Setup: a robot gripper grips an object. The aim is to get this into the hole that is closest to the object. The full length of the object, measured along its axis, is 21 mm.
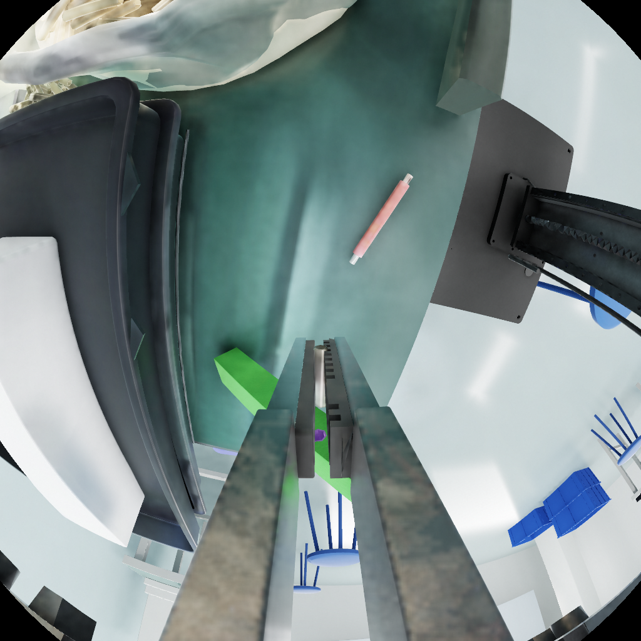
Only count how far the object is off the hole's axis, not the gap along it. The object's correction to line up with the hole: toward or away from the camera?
Toward

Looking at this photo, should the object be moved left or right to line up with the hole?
It should be moved left.

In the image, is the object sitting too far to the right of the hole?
Yes

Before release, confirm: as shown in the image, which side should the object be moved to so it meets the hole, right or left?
Left

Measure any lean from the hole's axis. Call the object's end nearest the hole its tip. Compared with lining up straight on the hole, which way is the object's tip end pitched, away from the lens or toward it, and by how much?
Toward the lens, 9°

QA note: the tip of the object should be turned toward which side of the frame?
Right

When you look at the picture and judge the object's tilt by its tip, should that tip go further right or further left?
The tip should go further right.

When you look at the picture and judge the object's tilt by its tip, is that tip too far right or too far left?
The tip is too far left.
